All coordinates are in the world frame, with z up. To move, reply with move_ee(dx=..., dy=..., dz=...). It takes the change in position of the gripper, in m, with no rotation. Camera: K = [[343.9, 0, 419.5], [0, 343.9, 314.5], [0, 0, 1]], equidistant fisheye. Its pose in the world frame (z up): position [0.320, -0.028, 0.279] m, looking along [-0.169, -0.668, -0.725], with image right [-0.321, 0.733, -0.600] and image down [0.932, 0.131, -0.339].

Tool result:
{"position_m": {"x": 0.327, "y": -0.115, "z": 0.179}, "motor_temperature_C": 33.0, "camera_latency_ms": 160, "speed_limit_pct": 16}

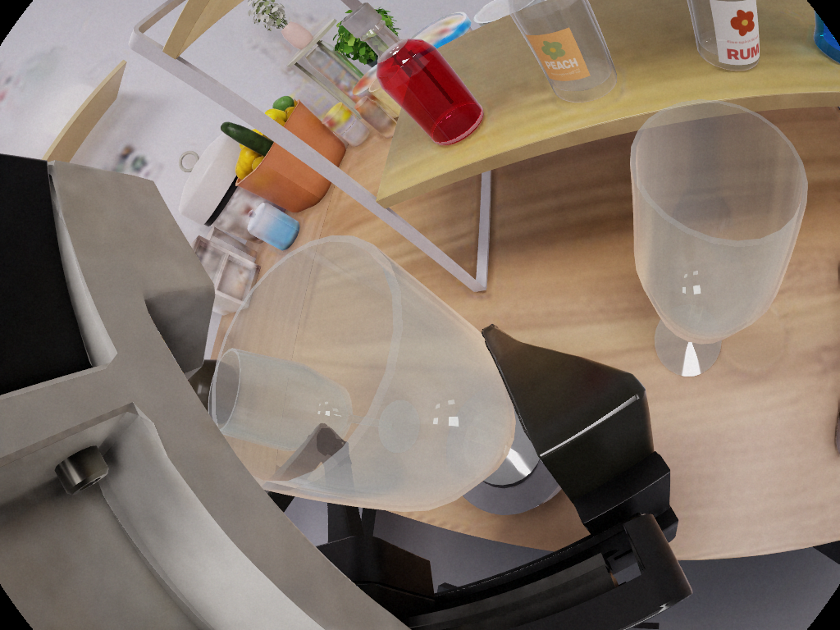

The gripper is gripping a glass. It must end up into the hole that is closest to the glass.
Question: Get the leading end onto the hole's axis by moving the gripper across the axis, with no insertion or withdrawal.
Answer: move_ee(dx=0.006, dy=-0.010, dz=0.000)
